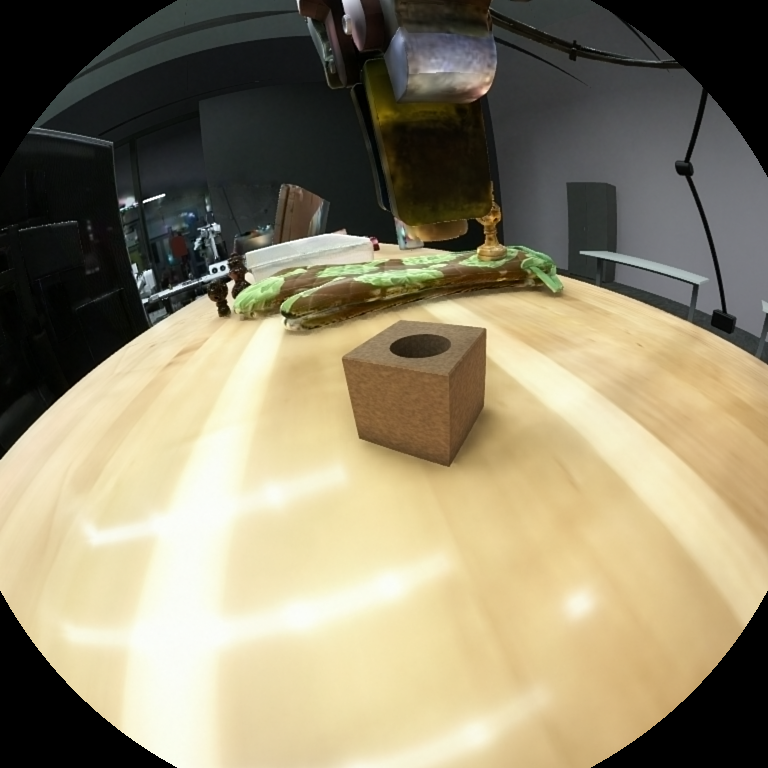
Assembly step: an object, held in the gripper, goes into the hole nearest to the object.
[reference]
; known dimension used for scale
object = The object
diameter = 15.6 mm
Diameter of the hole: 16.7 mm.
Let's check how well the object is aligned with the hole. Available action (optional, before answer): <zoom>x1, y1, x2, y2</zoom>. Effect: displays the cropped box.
<zoom>350, 220, 550, 420</zoom>
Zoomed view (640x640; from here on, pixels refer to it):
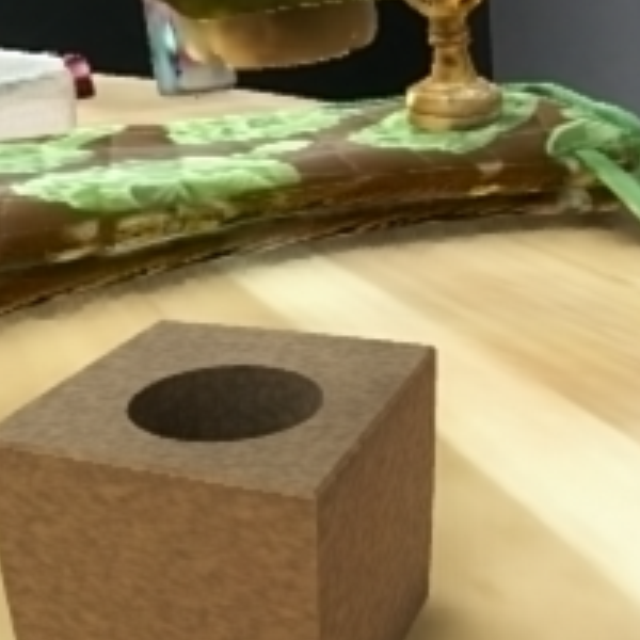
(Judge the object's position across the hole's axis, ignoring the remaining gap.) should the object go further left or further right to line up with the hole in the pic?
further left
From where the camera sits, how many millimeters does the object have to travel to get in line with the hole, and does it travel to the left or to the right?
7 mm, to the left
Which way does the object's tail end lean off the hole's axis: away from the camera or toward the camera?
Toward
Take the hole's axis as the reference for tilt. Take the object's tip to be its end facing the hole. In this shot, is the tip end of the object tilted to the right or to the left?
It's tilted to the right.
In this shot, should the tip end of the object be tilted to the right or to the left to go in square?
It should be tilted to the left.
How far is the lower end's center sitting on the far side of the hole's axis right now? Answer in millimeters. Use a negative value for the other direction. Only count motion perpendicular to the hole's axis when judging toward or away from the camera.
4
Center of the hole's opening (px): (225, 400)
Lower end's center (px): (282, 49)
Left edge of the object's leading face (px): (186, 61)
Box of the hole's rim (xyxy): [127, 365, 324, 442]
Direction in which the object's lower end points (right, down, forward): [0.20, 0.73, 0.66]
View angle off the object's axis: 75°
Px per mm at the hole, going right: 11.8
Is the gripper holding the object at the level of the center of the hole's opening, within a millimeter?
No
